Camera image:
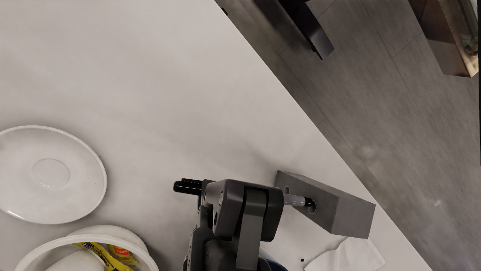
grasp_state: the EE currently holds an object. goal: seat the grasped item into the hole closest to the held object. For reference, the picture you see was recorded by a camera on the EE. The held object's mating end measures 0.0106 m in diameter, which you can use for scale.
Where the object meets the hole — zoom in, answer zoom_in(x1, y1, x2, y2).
zoom_in(260, 150, 360, 250)
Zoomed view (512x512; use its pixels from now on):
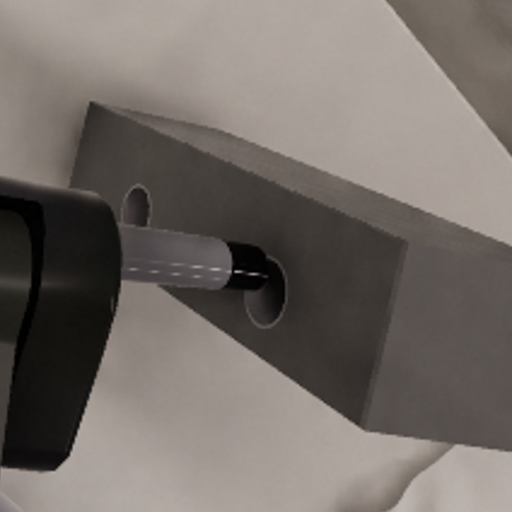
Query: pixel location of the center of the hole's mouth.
x=265, y=291
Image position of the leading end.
x=255, y=268
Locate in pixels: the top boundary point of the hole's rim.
x=268, y=258
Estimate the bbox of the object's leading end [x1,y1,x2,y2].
[241, 245, 270, 291]
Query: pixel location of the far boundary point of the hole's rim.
x=246, y=288
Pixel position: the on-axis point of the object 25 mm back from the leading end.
x=150, y=255
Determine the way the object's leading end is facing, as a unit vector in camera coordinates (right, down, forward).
[0.92, 0.20, 0.34]
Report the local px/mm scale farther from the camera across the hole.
3.1
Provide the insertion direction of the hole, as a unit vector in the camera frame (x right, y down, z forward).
[0.93, 0.24, 0.28]
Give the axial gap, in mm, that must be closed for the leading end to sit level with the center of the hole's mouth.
1.4 mm
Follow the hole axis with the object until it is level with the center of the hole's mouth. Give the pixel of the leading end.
x=261, y=269
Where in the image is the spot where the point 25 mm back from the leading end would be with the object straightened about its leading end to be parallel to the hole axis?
x=146, y=248
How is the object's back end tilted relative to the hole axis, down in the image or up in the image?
Down
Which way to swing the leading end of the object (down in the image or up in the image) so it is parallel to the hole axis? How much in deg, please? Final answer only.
Down, 2.9°
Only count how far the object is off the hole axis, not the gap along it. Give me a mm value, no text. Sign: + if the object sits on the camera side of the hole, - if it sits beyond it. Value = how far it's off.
-1.9
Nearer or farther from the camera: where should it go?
nearer
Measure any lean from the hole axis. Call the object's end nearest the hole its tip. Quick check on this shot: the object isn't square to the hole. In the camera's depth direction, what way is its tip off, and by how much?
Away from the camera, 3.1°
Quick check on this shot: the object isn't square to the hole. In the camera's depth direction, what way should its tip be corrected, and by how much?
Toward the camera, 3.1°
